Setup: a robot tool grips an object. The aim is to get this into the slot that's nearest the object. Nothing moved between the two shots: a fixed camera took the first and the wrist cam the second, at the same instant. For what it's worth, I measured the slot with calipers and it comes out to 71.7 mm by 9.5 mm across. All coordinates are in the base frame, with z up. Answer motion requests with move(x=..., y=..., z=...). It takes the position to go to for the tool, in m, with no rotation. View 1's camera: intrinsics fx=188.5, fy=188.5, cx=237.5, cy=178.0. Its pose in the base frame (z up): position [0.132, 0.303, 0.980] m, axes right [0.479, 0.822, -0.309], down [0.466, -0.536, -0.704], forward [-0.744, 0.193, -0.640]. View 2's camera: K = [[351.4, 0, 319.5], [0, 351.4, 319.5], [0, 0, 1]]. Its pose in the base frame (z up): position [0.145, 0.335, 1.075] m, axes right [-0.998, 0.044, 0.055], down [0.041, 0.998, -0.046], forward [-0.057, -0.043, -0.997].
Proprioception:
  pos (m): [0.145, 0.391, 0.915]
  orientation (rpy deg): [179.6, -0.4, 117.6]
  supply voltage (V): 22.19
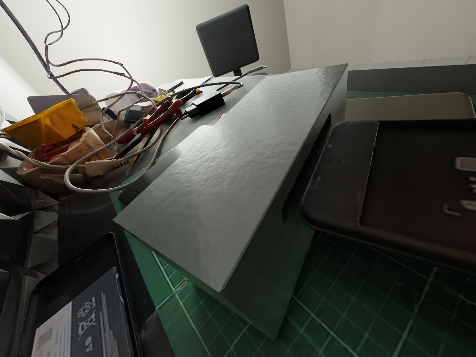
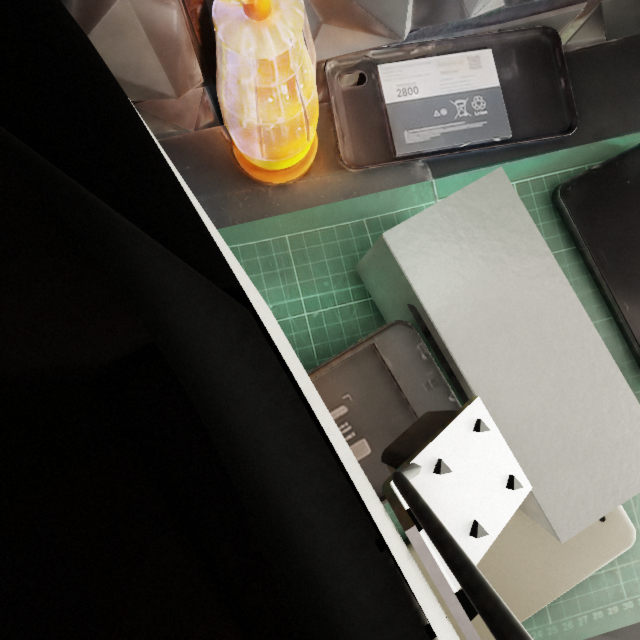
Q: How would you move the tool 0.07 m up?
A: move(x=0.145, y=0.391, z=0.985)
